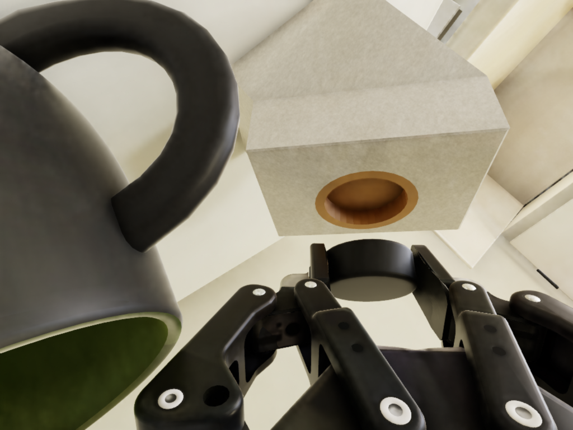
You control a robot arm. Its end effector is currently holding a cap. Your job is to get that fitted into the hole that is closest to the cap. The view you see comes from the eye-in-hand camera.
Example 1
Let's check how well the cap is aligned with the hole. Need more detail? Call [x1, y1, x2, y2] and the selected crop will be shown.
[280, 110, 450, 280]
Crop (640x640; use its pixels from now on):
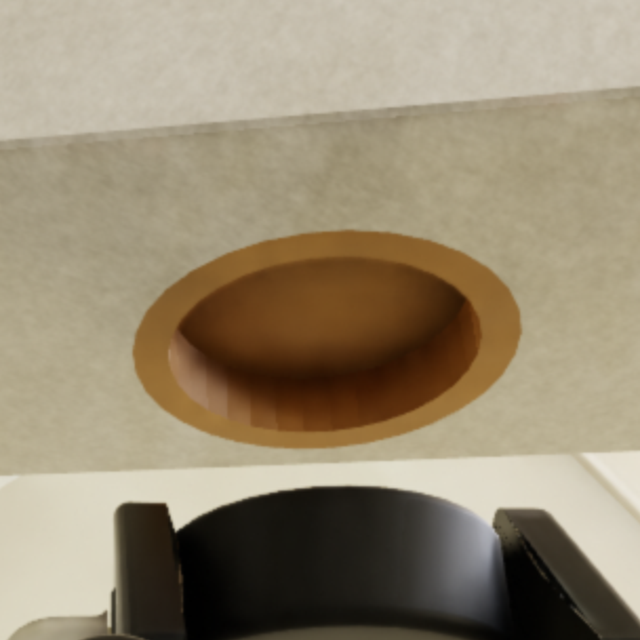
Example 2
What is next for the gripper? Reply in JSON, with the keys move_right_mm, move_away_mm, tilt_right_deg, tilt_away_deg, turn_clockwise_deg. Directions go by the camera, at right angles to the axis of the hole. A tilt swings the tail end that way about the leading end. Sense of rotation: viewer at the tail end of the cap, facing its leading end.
{"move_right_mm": 1.8, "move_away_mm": 0.3, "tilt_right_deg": 0, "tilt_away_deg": -4, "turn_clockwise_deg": 0}
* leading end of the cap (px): (325, 550)
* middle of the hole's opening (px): (321, 353)
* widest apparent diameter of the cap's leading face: 338 px
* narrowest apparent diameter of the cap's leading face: 126 px
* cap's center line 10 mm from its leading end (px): (331, 624)
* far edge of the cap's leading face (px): (331, 607)
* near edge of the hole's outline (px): (313, 257)
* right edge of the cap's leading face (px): (498, 541)
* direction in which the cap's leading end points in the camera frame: [0.04, -0.87, 0.49]
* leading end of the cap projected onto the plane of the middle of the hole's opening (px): (308, 353)
